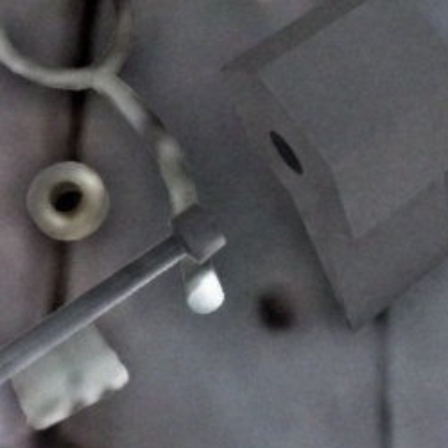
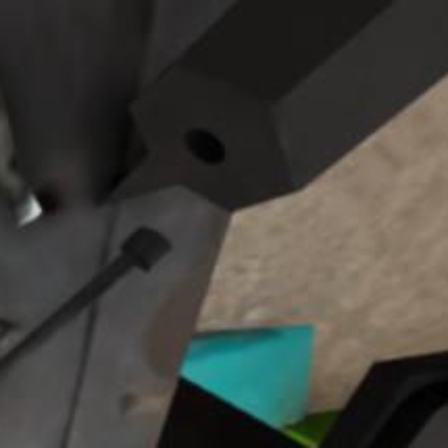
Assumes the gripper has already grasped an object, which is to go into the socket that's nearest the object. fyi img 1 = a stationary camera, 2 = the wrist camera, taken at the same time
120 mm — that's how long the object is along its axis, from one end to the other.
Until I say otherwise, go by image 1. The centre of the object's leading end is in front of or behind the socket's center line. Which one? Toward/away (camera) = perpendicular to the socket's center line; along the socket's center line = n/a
In front
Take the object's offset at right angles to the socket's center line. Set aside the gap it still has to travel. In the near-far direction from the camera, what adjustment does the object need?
Move it farther from the camera.
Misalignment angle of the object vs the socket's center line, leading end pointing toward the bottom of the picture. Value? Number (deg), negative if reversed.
0
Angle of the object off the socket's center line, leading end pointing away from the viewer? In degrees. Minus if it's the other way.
2
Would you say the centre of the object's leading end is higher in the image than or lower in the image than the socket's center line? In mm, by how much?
2 mm lower
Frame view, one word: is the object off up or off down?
down
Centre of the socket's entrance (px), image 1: (285, 152)
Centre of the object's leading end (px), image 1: (210, 222)
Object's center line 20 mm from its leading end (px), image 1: (83, 310)
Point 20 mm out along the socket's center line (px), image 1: (175, 229)
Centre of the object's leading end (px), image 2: (155, 238)
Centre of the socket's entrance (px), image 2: (203, 146)
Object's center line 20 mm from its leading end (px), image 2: (65, 317)
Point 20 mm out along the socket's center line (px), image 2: (106, 232)
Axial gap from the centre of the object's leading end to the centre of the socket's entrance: 16 mm
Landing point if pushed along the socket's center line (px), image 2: (242, 164)
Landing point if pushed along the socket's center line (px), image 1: (303, 156)
